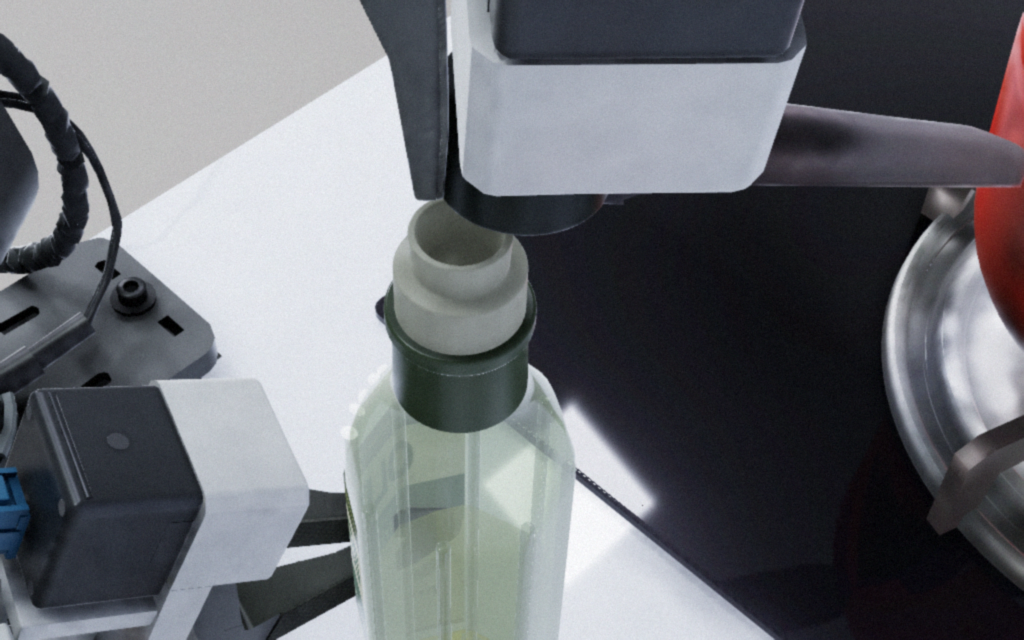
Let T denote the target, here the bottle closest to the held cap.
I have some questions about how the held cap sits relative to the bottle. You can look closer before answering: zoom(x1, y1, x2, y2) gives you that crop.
zoom(280, 10, 660, 390)
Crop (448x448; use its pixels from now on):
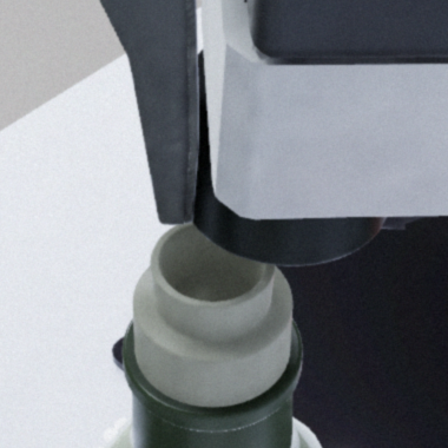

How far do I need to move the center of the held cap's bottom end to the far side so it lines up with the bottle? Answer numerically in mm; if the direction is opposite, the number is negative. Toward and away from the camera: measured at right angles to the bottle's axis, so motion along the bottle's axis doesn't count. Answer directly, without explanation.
-5

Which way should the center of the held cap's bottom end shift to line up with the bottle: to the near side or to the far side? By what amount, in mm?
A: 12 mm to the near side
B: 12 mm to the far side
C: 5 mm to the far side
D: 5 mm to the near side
D

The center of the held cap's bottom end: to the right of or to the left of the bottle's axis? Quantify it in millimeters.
Right, 11 mm

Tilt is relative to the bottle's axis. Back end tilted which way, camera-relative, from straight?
Away from the camera.

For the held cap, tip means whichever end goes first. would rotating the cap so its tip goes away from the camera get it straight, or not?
yes

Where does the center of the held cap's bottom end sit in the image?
(286, 201)

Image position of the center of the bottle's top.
(213, 260)

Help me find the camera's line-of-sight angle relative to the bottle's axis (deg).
43°

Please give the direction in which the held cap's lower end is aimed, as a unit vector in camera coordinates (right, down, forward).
[-0.04, 0.73, 0.69]

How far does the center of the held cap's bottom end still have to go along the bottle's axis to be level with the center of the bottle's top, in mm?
8 mm

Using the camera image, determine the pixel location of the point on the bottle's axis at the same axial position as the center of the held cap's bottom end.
(213, 223)

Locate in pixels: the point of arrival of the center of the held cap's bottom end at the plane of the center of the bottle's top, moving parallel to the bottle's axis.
(284, 238)
